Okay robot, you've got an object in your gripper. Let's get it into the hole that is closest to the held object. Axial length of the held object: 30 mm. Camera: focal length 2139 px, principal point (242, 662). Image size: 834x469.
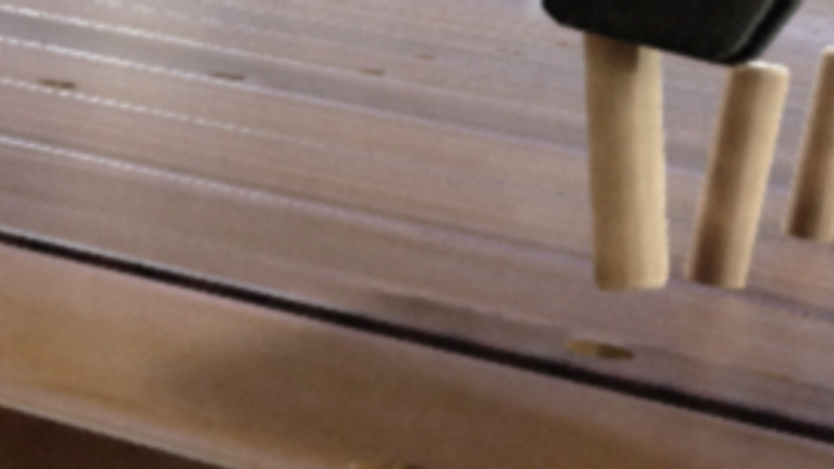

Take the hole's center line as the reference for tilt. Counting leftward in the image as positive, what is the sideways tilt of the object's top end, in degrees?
14°
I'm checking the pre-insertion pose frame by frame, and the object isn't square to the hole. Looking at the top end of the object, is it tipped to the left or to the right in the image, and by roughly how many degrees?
To the left, about 14°
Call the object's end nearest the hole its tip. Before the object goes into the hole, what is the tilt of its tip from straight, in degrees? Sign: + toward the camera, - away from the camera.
+9°
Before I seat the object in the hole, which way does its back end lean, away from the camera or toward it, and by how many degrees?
Away from the camera, by 9 degrees.
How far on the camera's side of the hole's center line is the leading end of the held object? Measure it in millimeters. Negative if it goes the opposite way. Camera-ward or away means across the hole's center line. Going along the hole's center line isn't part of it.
-4.5
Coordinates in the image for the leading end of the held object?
(631, 288)
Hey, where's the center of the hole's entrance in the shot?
(598, 349)
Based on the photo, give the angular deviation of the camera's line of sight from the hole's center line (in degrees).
78°
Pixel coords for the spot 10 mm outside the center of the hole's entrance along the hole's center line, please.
(625, 216)
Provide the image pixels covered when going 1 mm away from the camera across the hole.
2.7
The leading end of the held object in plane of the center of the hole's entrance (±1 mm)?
No
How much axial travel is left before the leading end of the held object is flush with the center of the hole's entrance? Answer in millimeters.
4.1 mm
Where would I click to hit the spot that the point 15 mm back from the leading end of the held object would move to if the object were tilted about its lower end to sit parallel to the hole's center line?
(671, 88)
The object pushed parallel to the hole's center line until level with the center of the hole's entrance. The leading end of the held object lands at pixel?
(620, 341)
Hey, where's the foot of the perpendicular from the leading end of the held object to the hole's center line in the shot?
(609, 296)
